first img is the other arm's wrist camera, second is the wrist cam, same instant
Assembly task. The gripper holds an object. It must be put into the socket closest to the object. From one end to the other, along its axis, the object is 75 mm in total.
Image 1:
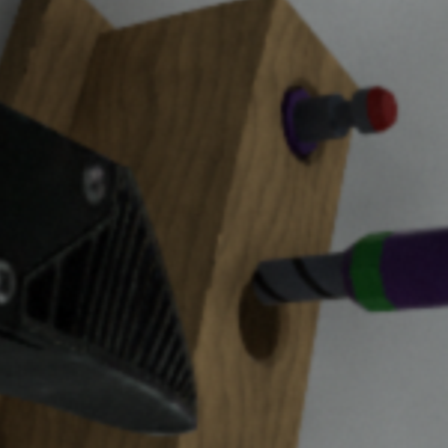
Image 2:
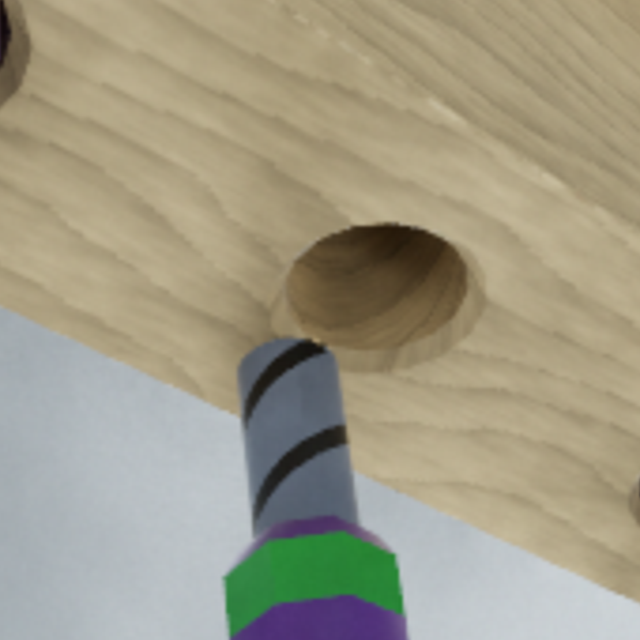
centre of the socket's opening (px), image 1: x=264, y=319
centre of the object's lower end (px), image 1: x=253, y=283
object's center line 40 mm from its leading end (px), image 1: x=435, y=267
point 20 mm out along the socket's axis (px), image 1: x=350, y=311
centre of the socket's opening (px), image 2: x=378, y=301
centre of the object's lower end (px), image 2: x=284, y=346
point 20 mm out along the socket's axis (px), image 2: x=403, y=480
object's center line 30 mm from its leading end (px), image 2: x=317, y=626
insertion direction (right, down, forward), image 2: [-0.14, -0.81, 0.57]
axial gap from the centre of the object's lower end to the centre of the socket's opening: 1.5 mm
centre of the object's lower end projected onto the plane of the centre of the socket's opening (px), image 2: x=283, y=334
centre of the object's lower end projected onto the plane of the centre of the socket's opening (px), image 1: x=247, y=284
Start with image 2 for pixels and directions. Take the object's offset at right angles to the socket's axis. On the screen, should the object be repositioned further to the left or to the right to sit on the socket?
It should be repositioned further to the right.
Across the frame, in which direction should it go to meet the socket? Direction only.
right
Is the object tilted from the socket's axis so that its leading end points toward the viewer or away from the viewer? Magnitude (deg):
0 degrees
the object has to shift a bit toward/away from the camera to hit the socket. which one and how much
toward, 2.9 mm
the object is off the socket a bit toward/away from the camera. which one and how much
away, 2.9 mm
